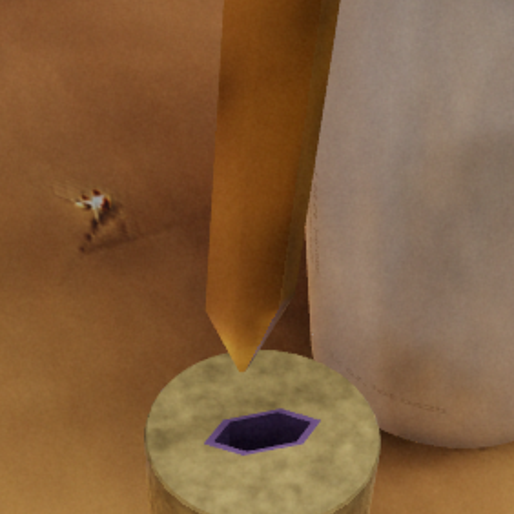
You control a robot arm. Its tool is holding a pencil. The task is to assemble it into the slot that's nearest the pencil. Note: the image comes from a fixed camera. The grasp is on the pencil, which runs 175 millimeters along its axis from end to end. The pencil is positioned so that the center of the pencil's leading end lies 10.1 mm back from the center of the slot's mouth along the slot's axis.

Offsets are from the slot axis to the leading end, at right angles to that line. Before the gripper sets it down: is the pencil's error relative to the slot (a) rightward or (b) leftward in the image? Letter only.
b

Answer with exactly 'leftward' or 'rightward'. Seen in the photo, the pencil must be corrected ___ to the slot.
rightward
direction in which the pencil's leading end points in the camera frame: [-0.07, 0.53, 0.84]
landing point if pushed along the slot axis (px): [240, 418]
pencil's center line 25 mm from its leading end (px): [255, 251]

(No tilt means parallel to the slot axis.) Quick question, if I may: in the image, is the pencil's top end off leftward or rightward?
It is off 2° rightward.

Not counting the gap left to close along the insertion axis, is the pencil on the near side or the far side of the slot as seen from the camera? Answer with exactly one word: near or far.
far

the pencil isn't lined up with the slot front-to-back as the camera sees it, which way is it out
back, away from the camera

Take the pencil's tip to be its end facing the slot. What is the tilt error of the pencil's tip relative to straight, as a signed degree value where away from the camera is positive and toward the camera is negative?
+8°
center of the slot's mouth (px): [262, 431]
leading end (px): [242, 371]
